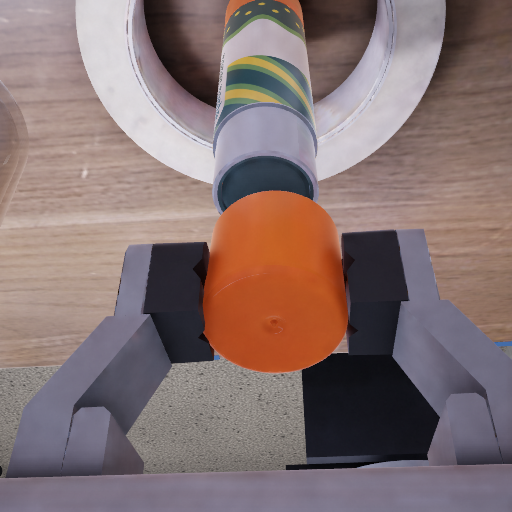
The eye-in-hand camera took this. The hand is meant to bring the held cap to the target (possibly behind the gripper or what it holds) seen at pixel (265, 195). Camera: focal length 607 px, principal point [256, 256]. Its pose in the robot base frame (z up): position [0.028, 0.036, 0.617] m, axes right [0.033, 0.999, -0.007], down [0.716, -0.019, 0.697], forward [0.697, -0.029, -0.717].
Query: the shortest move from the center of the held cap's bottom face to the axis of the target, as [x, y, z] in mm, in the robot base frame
[0.1, -1.9, 0.0]
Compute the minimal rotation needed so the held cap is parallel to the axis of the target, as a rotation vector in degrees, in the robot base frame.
[-1, 7, 0]
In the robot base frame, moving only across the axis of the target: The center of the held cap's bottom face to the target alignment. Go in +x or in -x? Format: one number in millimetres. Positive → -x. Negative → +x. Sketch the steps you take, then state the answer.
Move right ≈ -1.9 mm, along [0.01, 1.00, 0.00]
Move away from the camera ≈ 0.1 mm, along [1.00, -0.01, 0.00]
x: -1.9 × 0.01 + 0.1 × 1.0 = 0.1 mm
So: -0.1
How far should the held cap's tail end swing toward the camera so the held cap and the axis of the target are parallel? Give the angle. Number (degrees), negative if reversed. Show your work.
If it were straight, the held cap would be seen about 43° from end-on
It's seen about 36° from end-on
Its tail end leans 43 - 36 = 7° toward the camera, so its leading end points away from the camera
So: -7
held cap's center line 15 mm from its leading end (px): [274, 291]
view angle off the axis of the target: 39 deg
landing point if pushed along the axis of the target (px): [273, 195]
